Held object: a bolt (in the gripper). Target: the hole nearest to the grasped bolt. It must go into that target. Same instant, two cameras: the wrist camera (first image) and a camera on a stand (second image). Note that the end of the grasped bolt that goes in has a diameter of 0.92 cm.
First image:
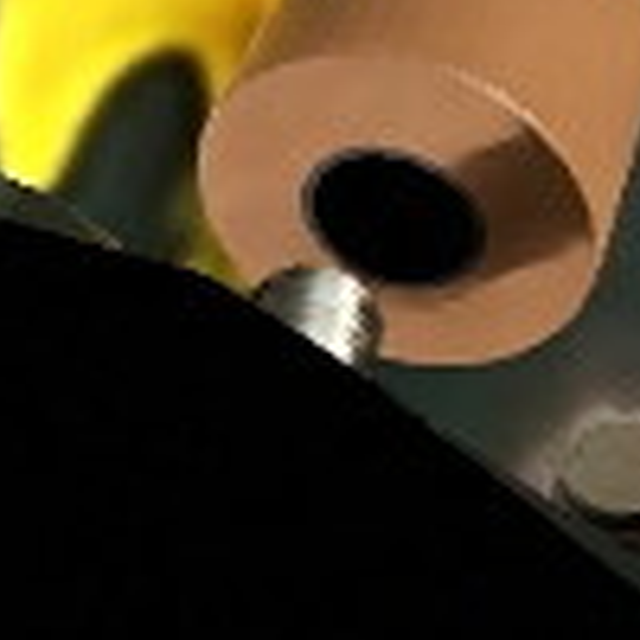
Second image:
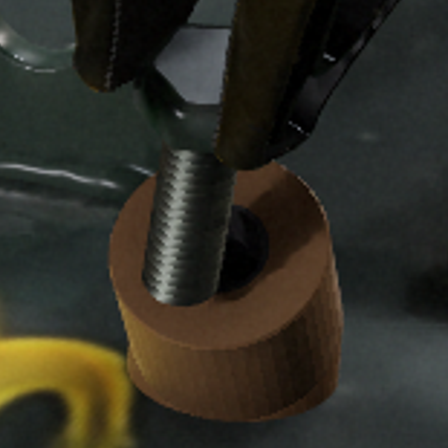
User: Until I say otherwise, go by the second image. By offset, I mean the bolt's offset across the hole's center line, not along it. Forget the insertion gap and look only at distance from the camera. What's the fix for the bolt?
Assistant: Move it away from the camera.
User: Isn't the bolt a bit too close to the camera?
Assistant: Yes
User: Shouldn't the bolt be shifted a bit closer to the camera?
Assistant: No
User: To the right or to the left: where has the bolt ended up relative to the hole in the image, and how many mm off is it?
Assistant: To the left, 6 mm
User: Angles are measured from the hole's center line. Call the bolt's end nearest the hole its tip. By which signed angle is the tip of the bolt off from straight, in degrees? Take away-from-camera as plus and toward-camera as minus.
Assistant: -14.4°
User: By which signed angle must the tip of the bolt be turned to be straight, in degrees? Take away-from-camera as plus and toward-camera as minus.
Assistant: +14.4°
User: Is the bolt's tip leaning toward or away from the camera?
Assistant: It's leaning toward the camera.
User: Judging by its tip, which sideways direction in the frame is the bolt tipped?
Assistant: Left
